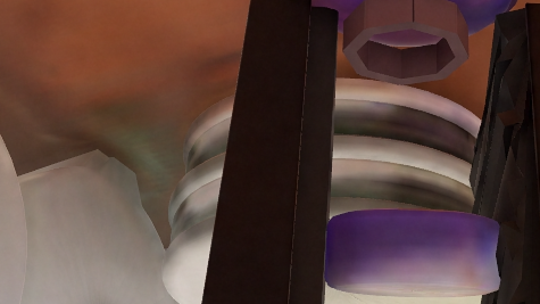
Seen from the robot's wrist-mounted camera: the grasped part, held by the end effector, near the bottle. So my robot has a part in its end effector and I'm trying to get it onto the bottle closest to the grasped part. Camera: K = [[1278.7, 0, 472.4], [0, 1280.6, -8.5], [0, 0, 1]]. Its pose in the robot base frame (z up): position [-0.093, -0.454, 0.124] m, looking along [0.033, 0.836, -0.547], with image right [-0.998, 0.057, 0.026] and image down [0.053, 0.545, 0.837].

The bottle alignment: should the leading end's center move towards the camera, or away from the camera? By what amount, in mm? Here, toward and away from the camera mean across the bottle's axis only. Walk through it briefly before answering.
Leading end at [414, 219], bottle at [405, 54]
Gap along the axis ≈ 17.5 mm
Pushed straight on, it lands at [414, 70]
Its miss has a component of 15.6 px away from the camera
Scale that way ≈ 4.62 px/mm
Offset = 15.6 / 4.62 = 3.4 mm
Answer: Towards, 3.4 mm
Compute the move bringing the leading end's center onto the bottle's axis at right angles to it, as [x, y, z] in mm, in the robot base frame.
[0.6, -3.4, 0.0]
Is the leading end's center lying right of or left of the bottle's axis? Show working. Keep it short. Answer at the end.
Leading end at [414, 219], bottle at [405, 54]
Gap along the axis ≈ 17.5 mm
Pushed straight on, it lands at [414, 70]
Its miss has a component of 8.7 px right
Scale that way ≈ 9.2 px/mm
Offset = 8.7 / 9.2 = 0.9 mm
Answer: Right
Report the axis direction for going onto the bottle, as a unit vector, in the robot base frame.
[0.00, 0.00, -1.00]
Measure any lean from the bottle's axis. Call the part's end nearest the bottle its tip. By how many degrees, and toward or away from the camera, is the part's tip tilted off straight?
14 degrees, toward the camera.
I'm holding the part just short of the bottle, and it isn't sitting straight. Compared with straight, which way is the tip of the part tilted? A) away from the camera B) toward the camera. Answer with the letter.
B
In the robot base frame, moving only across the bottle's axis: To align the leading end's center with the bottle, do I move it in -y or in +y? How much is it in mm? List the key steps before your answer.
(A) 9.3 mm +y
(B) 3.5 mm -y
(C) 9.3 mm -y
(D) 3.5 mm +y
Move right ≈ -1.0 mm, along [-1.00, 0.10, 0.00]
Move away from the camera ≈ -3.4 mm, along [0.10, 1.00, 0.00]
y: -1.0 × 0.1 + -3.4 × 1.0 = -3.5 mm
Answer: B
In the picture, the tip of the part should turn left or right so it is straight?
left
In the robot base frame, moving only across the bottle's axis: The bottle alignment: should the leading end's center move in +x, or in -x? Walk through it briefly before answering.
Move right ≈ -1.0 mm, along [-1.00, 0.10, 0.00]
Move away from the camera ≈ -3.4 mm, along [0.10, 1.00, 0.00]
x: -1.0 × -1.0 + -3.4 × 0.1 = 0.7 mm
Answer: +x
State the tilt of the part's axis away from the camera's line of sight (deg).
81°
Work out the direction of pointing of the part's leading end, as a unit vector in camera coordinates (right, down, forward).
[0.02, -0.95, 0.32]
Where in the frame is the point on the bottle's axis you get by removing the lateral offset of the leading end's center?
[405, 205]
